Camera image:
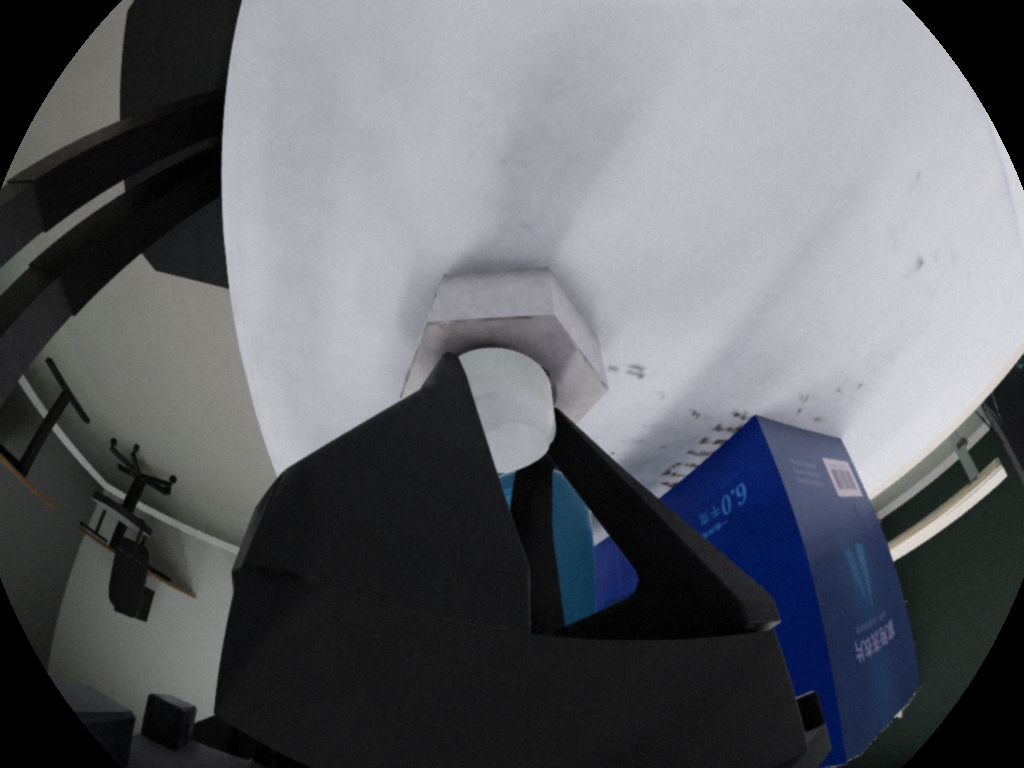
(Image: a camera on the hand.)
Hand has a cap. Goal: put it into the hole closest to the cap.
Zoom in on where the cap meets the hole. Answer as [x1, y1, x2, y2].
[420, 300, 620, 500]
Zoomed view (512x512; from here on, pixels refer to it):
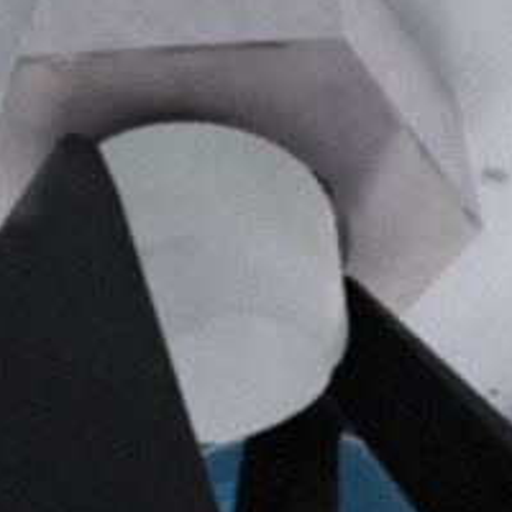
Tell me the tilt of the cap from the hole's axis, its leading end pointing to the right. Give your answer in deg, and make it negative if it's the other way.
0
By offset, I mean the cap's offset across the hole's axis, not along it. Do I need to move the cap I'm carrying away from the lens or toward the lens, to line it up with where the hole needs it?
I need to move it away from the lens.
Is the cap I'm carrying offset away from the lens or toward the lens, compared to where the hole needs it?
It's offset toward the lens.
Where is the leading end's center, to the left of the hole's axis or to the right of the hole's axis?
left
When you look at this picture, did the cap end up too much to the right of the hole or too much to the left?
left
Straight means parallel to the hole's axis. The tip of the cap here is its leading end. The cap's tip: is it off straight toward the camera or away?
Away, by 5°.
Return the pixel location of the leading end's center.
x=190, y=241
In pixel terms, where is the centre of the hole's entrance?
x=207, y=244
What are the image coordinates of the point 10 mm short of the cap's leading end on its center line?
x=185, y=307
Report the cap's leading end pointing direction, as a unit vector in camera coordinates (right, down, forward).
[0.01, -0.65, 0.76]
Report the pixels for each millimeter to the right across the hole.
8.6
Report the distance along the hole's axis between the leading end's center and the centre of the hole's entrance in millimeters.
5 mm
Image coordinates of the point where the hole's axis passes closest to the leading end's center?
x=205, y=276
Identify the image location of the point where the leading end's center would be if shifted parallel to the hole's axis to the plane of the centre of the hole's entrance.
x=192, y=209
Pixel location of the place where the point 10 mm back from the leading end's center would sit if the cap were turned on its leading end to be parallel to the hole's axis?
x=184, y=313
